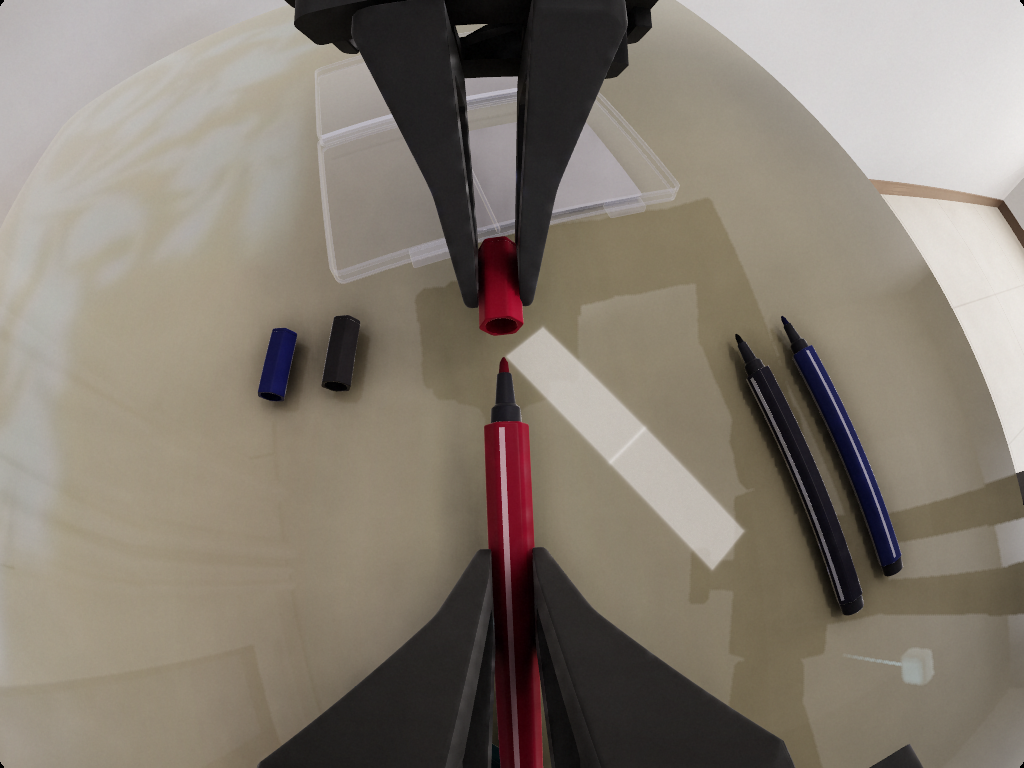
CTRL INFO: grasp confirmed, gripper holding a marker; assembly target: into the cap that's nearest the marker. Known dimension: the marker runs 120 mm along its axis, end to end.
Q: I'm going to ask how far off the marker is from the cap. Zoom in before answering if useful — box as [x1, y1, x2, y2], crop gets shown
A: [350, 260, 590, 500]
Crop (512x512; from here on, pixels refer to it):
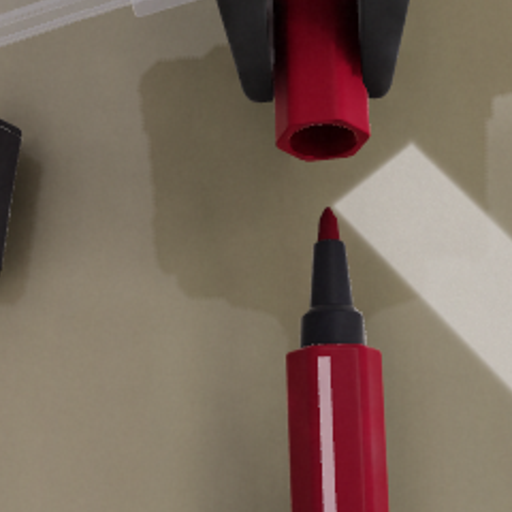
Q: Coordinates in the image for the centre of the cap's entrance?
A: [322, 141]
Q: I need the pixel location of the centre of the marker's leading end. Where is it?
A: [327, 207]
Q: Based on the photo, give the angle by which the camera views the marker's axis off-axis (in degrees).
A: 71
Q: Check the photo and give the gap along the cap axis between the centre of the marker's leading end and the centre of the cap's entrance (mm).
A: 7.6
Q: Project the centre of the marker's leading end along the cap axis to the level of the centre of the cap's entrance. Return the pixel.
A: [325, 151]
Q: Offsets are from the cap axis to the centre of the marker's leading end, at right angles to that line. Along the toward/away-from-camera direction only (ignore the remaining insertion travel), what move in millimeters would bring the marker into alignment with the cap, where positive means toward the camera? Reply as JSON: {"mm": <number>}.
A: {"mm": 2.5}
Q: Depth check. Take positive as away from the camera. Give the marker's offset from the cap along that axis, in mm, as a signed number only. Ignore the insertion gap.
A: +2.5
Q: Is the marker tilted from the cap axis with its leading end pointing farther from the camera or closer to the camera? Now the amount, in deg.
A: 6 deg closer
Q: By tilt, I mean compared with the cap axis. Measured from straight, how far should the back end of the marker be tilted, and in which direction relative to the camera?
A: 6°, toward the camera
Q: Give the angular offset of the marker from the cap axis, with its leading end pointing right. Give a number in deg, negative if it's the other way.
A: 0
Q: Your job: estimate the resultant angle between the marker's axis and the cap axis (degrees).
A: 6
